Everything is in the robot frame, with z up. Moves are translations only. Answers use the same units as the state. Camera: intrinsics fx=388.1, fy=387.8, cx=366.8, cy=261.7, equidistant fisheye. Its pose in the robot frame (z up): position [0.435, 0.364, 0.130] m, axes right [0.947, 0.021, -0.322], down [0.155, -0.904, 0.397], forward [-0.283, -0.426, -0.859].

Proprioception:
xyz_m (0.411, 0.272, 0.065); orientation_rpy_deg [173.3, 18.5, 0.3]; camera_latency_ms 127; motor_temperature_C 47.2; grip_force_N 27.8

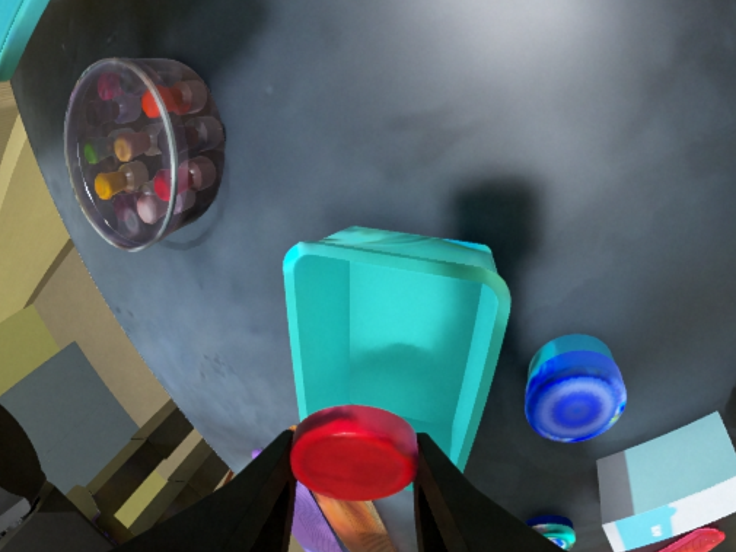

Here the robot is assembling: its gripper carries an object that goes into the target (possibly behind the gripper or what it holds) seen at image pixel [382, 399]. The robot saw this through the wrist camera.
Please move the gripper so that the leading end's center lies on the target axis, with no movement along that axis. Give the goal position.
(0.411, 0.266, 0.065)

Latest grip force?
27.8 N

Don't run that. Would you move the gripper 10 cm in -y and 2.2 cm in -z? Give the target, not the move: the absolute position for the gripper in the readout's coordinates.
(0.411, 0.172, 0.043)
